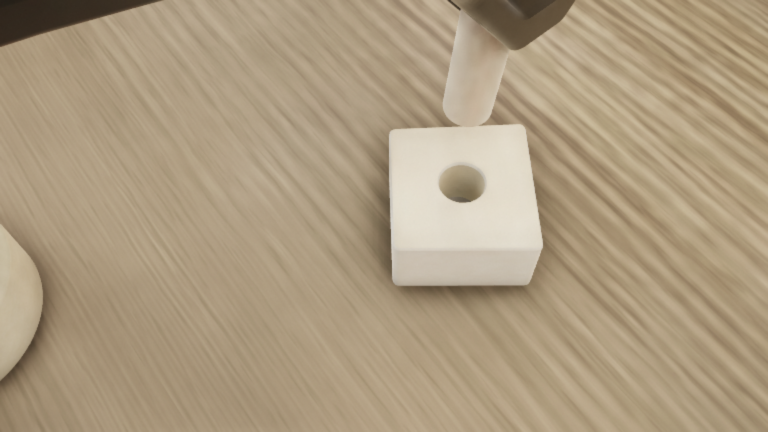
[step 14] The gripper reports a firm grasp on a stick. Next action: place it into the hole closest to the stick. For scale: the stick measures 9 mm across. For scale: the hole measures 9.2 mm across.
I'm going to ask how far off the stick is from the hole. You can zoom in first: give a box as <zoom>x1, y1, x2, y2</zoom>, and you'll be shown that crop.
<zoom>310, 20, 570, 280</zoom>
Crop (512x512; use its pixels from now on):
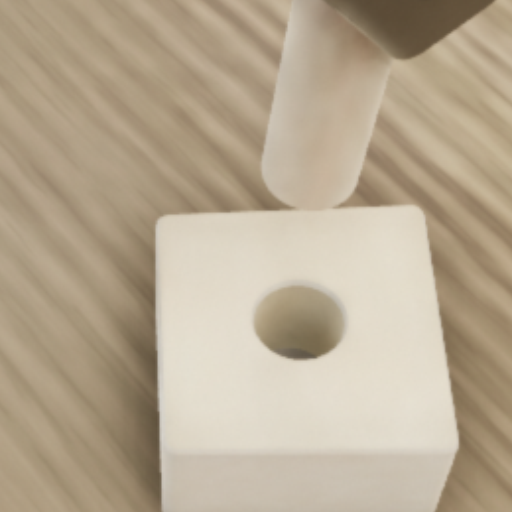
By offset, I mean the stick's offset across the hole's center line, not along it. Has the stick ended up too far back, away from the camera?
Yes
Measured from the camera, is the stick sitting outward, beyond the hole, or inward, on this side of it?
Outward
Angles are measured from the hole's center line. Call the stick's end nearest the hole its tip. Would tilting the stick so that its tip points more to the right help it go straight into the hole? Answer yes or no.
yes
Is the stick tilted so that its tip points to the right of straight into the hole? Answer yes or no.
no
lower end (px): [309, 173]
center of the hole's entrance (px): [299, 317]
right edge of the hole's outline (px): [346, 323]
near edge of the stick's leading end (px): [303, 212]
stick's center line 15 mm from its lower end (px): [335, 63]
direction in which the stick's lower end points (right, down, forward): [-0.05, 0.48, 0.88]
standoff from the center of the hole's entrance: 0.0184 m
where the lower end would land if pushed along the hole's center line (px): [293, 287]
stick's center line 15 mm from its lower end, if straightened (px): [325, 57]
